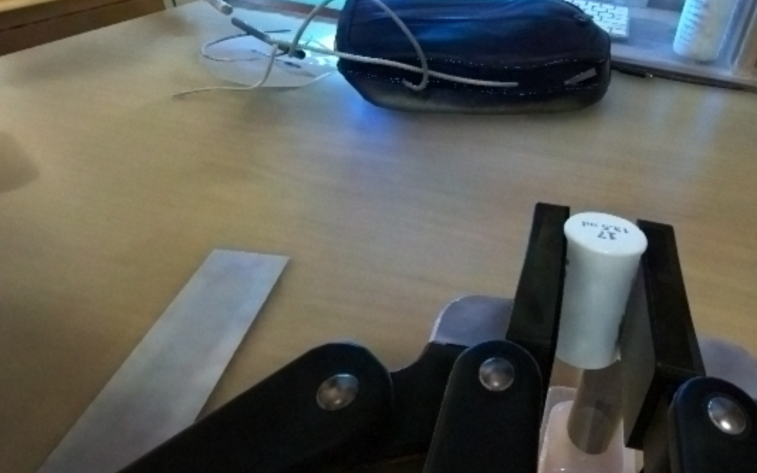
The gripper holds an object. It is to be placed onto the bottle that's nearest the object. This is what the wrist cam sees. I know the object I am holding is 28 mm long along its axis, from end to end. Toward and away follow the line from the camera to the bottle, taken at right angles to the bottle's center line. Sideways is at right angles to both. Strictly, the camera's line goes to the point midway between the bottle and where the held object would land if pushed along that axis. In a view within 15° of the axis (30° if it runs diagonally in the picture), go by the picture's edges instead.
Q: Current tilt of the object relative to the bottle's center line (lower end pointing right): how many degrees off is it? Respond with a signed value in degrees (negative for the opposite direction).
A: 3.6

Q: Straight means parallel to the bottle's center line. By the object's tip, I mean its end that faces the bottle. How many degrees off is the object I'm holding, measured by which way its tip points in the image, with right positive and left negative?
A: 3.6°

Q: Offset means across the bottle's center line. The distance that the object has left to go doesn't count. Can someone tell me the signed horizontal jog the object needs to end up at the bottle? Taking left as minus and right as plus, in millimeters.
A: +8.6 mm

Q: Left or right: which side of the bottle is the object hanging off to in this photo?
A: left

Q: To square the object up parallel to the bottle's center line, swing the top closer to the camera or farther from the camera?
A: closer

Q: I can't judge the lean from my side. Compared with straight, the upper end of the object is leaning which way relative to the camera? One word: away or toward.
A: away

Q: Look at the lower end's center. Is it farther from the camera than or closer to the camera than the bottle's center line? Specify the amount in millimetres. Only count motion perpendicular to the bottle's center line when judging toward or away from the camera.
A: 6.1 mm closer

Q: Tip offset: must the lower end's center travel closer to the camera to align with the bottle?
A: no
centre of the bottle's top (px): [609, 379]
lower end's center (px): [581, 339]
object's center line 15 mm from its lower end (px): [594, 282]
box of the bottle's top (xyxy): [582, 355, 635, 405]
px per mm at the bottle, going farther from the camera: 3.5
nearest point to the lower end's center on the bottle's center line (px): [625, 333]
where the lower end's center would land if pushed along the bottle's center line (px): [568, 385]
